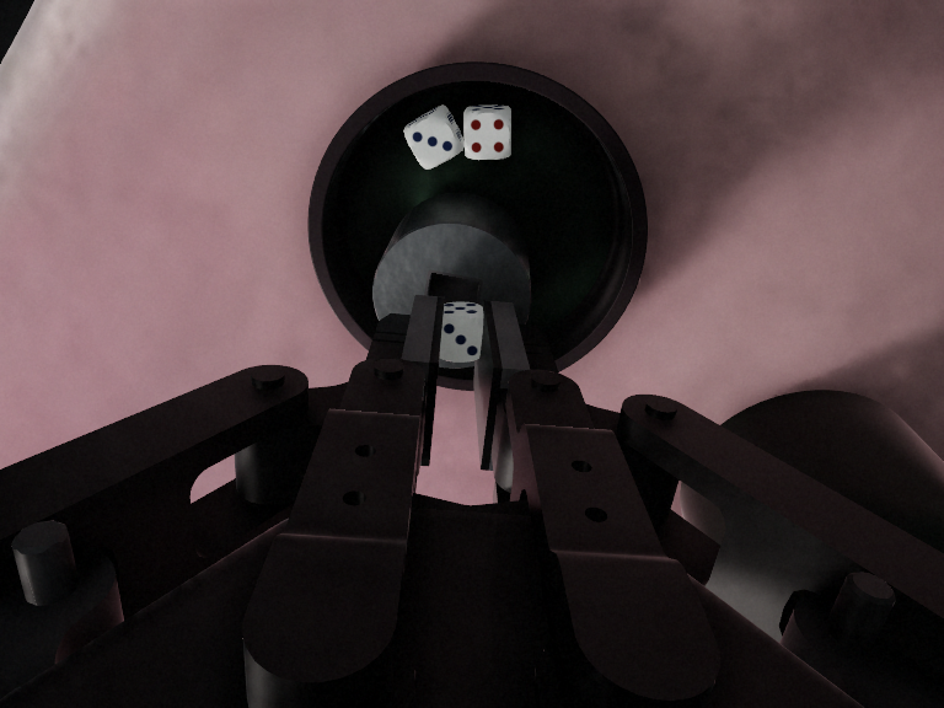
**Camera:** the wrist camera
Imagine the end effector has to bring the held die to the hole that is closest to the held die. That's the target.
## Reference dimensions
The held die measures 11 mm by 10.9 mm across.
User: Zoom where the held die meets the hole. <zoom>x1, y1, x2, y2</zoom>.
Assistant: <zoom>370, 250, 540, 420</zoom>
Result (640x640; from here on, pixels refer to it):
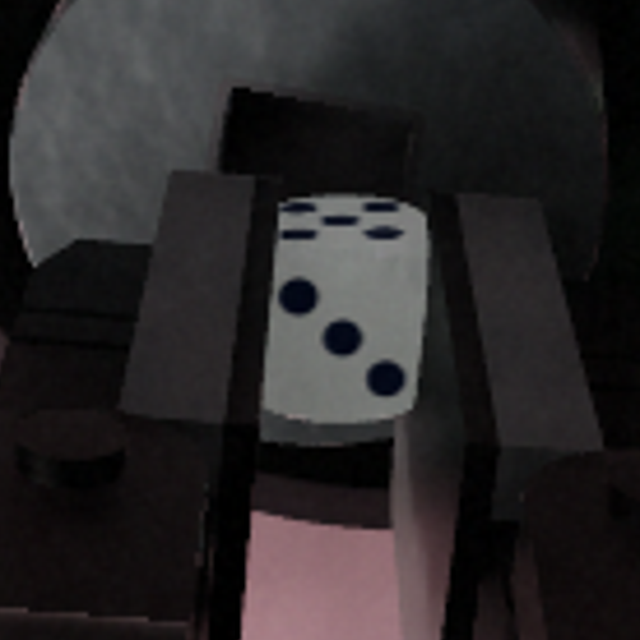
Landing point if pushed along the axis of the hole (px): (342, 261)
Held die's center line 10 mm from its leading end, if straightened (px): (328, 350)
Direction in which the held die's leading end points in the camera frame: [-0.03, -0.37, 0.93]
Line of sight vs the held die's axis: 19 degrees
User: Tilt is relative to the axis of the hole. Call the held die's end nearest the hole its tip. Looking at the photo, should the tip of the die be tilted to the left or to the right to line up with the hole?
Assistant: To the right.
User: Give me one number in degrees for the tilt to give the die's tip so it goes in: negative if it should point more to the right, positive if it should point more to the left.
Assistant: -3°
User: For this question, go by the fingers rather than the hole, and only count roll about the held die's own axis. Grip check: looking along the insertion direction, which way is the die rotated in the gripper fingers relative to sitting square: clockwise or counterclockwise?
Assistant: Counterclockwise
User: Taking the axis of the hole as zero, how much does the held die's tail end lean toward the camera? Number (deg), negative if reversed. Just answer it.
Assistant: 7
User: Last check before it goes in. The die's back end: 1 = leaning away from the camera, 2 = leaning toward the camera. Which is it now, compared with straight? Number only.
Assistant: 2
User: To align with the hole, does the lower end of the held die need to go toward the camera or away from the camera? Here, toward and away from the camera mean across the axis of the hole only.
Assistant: Toward
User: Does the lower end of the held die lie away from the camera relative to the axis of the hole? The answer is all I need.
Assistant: Yes
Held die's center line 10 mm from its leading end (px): (342, 332)
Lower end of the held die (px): (339, 277)
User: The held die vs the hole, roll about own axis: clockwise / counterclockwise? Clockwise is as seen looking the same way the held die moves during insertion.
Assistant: Counterclockwise
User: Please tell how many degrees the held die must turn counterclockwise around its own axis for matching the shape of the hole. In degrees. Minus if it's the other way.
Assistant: -11
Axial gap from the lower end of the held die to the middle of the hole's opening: 2.4 mm
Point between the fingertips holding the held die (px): (337, 377)
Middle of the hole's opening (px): (307, 188)
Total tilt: 8 degrees
